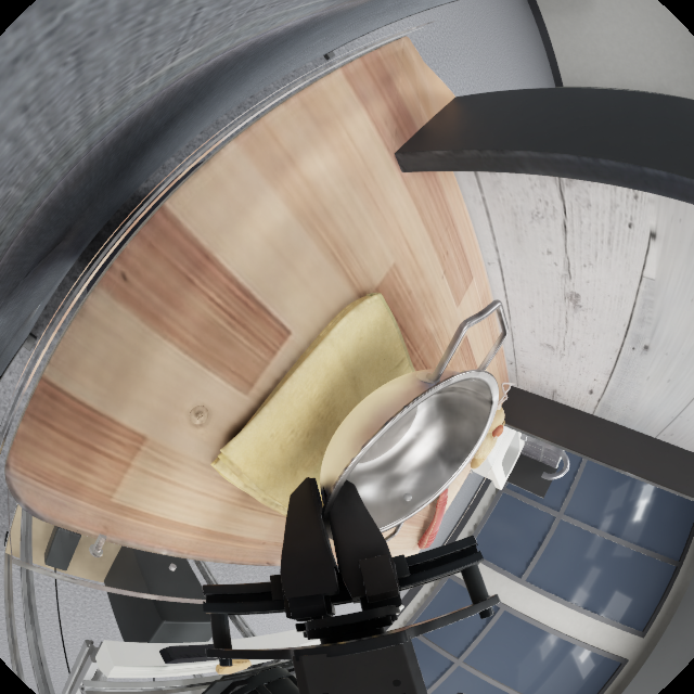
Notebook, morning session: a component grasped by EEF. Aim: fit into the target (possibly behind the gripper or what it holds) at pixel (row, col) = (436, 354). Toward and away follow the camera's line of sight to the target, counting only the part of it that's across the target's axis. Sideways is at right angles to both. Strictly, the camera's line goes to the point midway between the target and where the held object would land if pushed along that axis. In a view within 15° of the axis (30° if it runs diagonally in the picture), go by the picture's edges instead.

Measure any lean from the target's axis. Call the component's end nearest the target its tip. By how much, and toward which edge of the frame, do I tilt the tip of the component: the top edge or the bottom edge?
15° toward the bottom edge

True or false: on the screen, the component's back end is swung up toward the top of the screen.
False

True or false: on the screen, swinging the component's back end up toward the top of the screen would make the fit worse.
False

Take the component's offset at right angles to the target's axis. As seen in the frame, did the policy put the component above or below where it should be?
Above

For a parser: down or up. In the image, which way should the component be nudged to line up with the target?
down

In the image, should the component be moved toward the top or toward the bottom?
Bottom
